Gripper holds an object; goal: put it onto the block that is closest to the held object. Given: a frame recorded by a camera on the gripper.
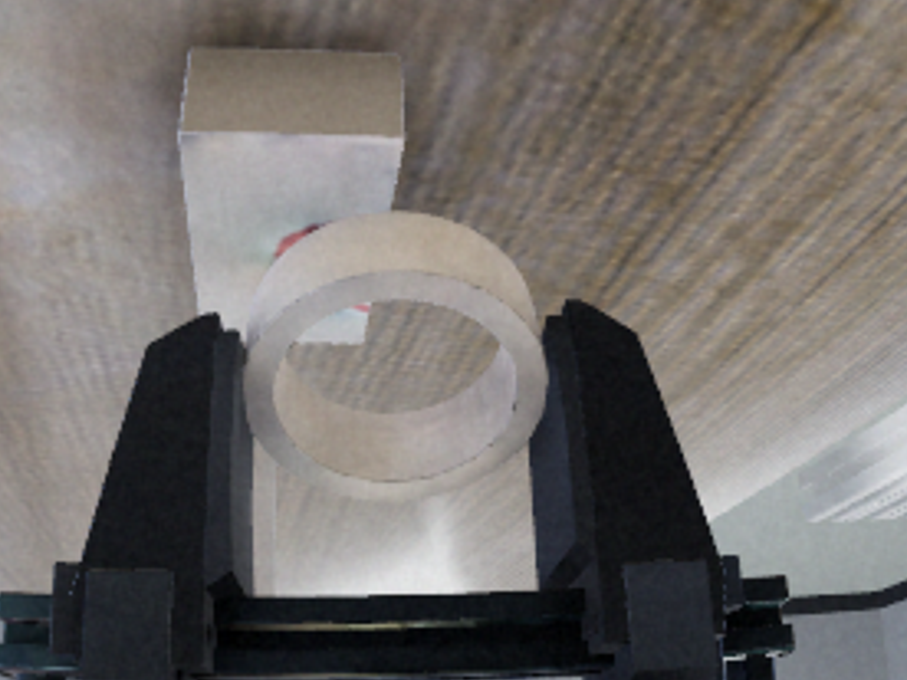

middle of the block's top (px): (286,256)
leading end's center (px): (391,330)
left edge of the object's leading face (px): (249,331)
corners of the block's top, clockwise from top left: (175,132), (406,139), (364,345), (201,341)
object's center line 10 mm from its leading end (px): (394,375)
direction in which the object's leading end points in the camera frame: [-0.04, -0.66, 0.75]
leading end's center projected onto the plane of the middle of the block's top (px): (389,253)
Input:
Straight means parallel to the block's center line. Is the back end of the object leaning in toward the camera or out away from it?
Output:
toward
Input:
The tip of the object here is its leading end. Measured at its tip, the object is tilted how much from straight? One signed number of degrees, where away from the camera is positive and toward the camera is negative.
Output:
+25°
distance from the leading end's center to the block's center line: 15.7 mm
